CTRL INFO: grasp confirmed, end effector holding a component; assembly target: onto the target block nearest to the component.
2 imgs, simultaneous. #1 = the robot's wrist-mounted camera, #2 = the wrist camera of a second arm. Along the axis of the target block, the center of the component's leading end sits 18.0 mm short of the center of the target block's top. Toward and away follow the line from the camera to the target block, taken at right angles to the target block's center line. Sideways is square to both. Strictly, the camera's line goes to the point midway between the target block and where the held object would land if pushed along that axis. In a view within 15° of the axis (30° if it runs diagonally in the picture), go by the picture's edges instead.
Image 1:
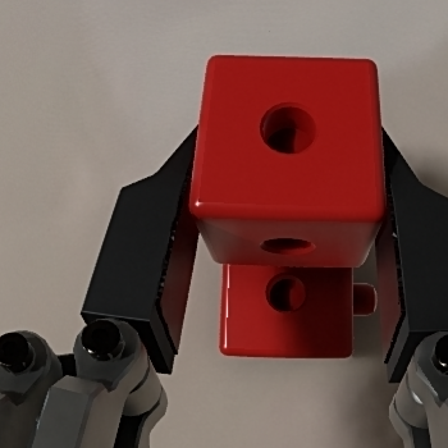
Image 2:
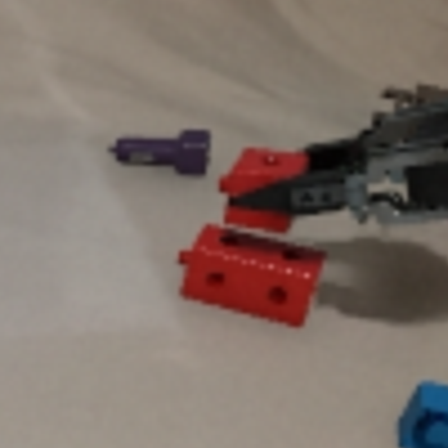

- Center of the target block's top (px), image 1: x=289, y=228
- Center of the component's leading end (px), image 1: x=289, y=198
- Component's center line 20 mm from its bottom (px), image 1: x=289, y=162
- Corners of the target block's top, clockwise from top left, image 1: x=235, y=111, x=349, y=114, x=352, y=356, x=221, y=353
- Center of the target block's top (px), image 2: x=259, y=247
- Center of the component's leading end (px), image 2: x=261, y=218
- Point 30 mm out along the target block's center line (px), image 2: x=272, y=200
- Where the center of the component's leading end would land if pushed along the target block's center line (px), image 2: x=254, y=246
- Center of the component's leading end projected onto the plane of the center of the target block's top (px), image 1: x=289, y=217
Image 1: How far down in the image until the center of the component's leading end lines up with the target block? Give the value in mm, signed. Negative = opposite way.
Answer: 3.1
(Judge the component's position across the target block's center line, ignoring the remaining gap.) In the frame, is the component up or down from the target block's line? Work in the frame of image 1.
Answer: It's up from the line in the frame.
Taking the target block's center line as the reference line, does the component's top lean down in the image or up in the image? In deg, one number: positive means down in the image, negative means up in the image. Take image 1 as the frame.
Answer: -5.9
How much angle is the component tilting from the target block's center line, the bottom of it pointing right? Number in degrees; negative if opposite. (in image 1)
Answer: 0.1
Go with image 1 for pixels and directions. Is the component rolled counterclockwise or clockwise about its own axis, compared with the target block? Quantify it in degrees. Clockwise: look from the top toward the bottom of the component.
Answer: 0.1° clockwise
